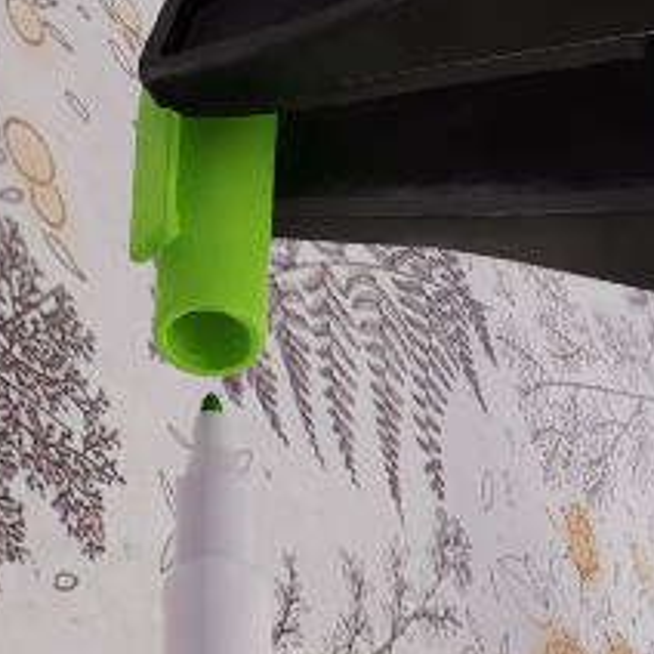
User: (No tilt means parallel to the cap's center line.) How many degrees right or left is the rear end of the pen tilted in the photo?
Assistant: 4° right.
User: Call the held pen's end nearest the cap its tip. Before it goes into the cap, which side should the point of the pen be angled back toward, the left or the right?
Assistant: It should be angled back toward the right.
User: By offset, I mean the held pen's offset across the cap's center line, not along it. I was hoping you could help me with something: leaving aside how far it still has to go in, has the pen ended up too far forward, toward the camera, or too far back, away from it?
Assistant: back
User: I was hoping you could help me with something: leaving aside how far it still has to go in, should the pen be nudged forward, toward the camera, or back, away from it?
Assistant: forward
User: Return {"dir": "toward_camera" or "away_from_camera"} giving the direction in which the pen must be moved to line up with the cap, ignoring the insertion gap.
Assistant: {"dir": "toward_camera"}
